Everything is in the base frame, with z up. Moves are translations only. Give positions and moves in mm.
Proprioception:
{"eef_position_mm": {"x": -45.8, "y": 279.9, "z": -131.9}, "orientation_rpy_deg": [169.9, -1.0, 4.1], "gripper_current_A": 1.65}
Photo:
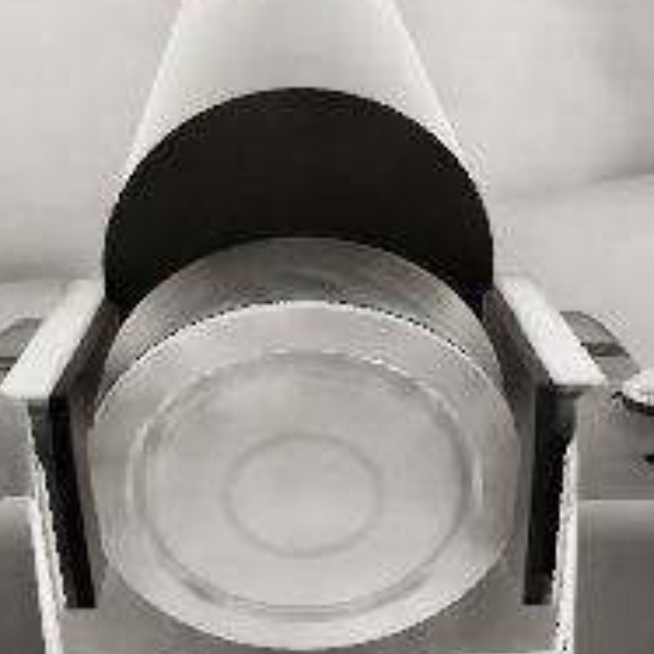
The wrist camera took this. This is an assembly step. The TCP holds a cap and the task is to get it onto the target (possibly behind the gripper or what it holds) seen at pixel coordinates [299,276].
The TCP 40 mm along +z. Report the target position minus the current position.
{"x": 0.0, "y": 0.0, "z": 40.0}
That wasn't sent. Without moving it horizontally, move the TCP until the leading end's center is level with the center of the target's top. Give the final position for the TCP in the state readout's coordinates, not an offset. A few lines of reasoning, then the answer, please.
Now at {"x": -45.8, "y": 279.9, "z": -131.9}
Move by {"x": 0.0, "y": 0.0, "z": -8.5}
x: -45.8 + 0.0 = -45.8
y: 279.9 + 0.0 = 279.9
z: -131.9 - 8.5 = -140.4
=> {"x": -45.8, "y": 279.9, "z": -140.4}
